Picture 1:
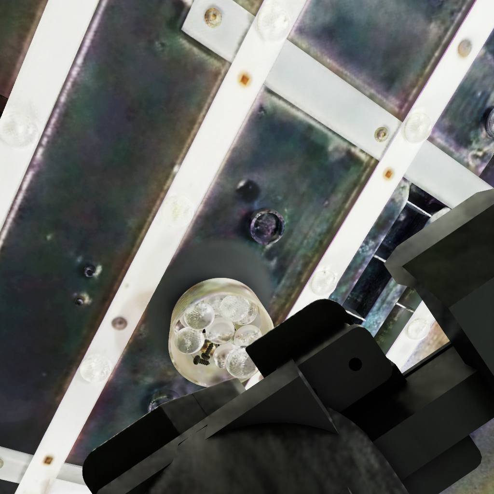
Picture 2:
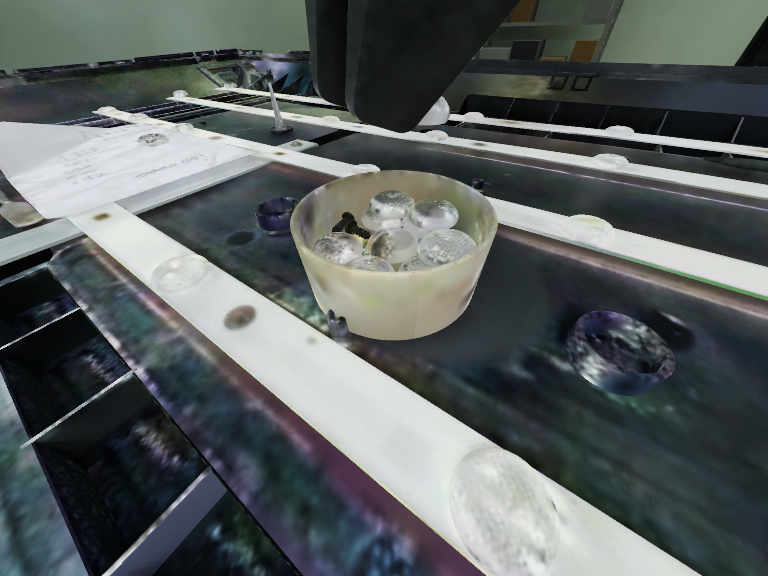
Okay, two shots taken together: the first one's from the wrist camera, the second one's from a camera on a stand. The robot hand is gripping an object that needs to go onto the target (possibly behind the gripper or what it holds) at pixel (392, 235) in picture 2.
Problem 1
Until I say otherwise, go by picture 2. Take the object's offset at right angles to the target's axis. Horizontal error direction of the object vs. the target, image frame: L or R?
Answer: R
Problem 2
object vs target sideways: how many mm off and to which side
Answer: 3.4 mm, right
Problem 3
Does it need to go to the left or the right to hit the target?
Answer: left
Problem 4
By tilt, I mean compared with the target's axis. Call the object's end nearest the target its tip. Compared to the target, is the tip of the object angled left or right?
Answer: Left.
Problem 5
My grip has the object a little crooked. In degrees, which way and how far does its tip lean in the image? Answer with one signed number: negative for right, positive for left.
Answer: 5°
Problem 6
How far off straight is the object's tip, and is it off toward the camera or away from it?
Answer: 2°, toward the camera
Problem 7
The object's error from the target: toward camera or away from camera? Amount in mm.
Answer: Toward camera, 6.3 mm.
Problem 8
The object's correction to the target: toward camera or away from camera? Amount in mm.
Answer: Away from camera, 6.3 mm.
